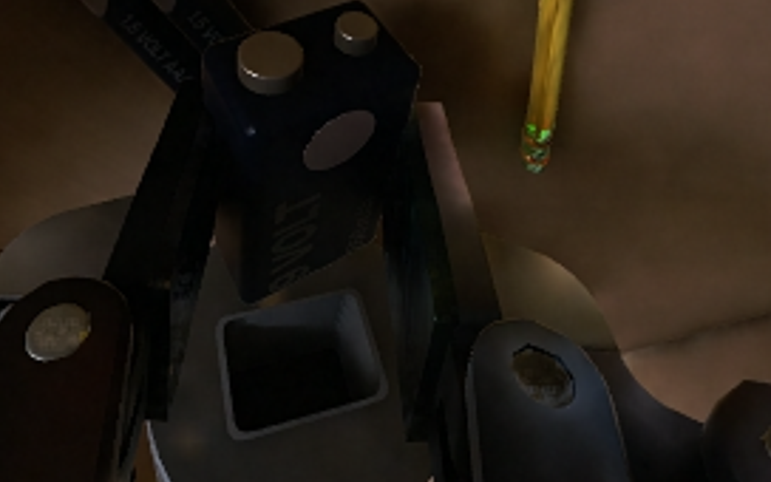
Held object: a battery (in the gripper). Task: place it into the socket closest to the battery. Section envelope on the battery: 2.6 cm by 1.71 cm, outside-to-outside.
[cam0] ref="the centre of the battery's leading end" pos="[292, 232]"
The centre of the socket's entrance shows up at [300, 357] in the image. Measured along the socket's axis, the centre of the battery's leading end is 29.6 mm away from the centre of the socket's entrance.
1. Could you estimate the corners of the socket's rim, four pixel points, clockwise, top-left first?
[221, 322], [353, 291], [383, 393], [236, 436]
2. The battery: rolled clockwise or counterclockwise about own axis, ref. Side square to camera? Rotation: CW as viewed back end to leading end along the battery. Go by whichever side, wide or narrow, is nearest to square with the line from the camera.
Counterclockwise
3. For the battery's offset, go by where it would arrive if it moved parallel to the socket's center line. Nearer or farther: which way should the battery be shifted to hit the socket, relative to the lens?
Nearer
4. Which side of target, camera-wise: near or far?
Far.
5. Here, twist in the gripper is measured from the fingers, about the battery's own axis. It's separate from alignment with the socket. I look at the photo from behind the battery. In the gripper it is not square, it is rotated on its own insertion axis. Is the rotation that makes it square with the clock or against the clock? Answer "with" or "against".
with
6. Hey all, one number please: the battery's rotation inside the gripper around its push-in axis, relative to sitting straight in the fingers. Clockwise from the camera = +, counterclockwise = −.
-31.5°
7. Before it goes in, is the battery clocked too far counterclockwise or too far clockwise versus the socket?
counterclockwise
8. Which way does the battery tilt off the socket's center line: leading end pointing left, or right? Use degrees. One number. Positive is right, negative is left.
1.0
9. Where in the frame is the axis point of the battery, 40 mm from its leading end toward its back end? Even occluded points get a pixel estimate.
[310, 80]
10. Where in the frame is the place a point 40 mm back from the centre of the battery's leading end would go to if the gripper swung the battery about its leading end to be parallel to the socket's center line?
[315, 80]
